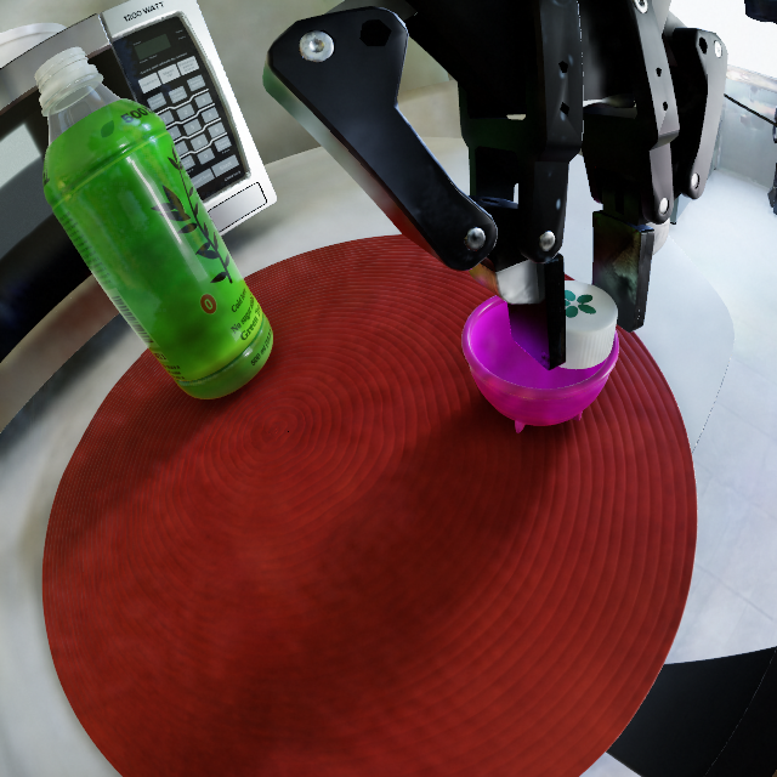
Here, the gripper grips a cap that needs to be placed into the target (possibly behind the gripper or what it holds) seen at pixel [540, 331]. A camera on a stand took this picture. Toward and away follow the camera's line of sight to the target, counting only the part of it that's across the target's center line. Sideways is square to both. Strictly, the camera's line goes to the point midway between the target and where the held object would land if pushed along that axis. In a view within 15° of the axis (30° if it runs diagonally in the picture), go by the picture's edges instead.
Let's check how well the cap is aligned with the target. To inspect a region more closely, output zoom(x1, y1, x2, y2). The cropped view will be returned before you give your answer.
zoom(380, 150, 720, 490)
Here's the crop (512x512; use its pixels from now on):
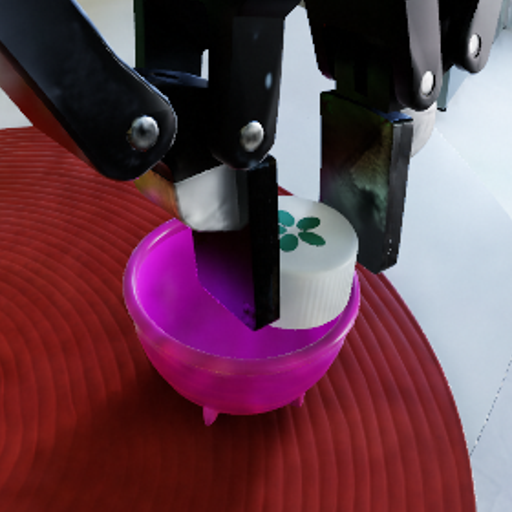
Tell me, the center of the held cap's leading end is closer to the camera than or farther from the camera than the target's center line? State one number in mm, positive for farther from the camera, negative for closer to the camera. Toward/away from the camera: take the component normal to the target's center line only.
-5.0
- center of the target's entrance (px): x=242, y=272
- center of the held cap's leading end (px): x=288, y=286
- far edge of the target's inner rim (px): x=248, y=209
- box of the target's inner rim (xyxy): [134, 209, 348, 356]
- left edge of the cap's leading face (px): x=226, y=280
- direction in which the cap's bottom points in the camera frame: [0.24, 0.66, 0.71]
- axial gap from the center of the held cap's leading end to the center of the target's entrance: 1.8 mm
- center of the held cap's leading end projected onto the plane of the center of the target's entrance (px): x=287, y=291
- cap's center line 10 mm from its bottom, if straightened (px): x=291, y=252
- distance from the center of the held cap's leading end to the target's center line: 12.5 mm
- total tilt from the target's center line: 2 degrees
